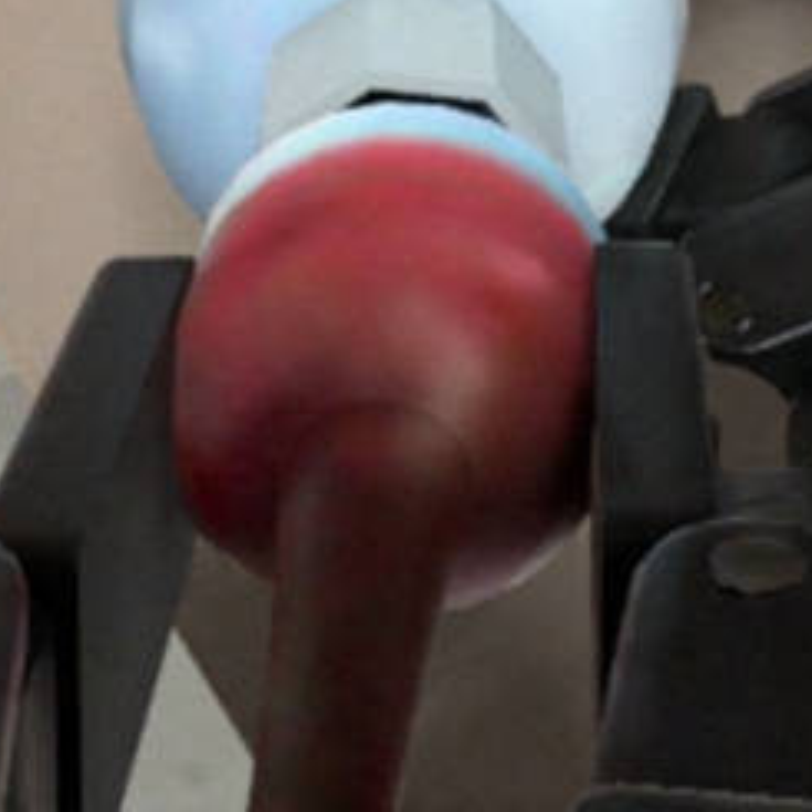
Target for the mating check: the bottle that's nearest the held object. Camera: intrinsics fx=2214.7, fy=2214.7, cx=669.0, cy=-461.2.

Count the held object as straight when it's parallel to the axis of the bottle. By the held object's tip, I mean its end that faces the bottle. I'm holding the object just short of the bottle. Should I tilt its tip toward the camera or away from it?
Toward the camera.
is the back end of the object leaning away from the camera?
no
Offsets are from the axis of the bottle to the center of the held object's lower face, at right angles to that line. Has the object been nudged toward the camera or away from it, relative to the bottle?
Away from it
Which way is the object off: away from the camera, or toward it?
away
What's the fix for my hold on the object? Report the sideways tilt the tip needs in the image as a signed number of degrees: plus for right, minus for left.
-5°
